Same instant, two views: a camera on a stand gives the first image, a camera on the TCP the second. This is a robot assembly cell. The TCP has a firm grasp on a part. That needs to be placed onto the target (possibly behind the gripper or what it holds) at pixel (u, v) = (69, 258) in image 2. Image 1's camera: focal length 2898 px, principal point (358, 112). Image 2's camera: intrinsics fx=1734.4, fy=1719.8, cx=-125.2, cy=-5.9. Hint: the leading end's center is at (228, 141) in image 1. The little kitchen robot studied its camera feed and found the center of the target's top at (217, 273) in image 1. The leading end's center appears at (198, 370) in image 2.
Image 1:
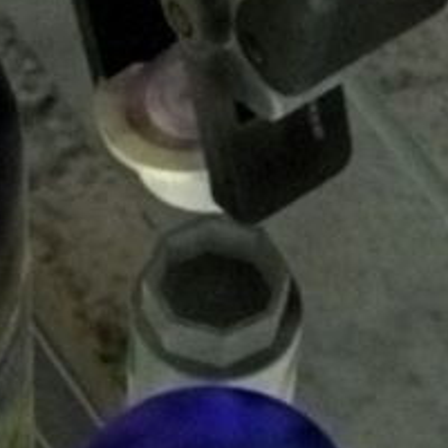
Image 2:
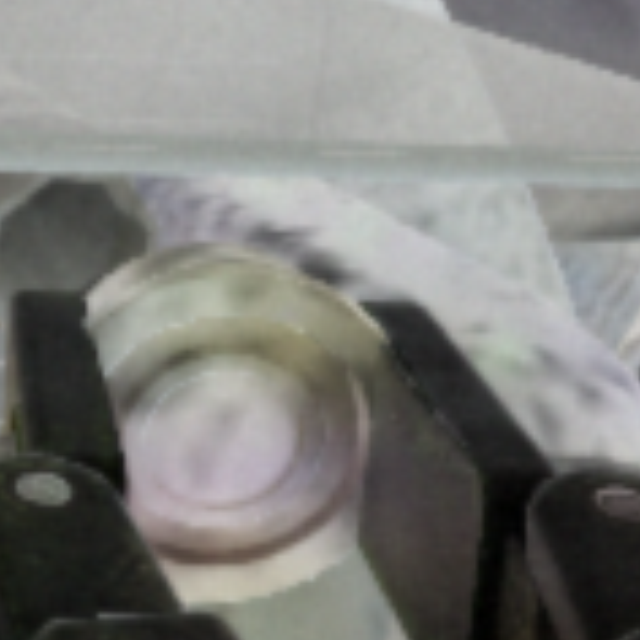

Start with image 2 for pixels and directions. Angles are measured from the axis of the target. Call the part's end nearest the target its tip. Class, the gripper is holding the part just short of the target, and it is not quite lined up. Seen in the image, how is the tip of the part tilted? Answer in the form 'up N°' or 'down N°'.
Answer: up 8°
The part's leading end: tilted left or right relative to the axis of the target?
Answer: Right
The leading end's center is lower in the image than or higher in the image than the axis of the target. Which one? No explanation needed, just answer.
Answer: Higher
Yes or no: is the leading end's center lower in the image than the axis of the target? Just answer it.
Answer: No
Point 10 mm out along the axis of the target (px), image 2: (102, 287)
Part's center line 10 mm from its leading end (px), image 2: (217, 426)
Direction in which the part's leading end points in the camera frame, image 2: [0.00, -0.32, 0.95]
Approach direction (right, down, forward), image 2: [-0.27, -0.19, 0.94]
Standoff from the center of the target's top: 35.6 mm
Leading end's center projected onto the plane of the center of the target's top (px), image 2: (64, 251)
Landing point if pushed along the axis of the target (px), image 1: (218, 268)
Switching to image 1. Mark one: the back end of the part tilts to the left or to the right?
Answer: left
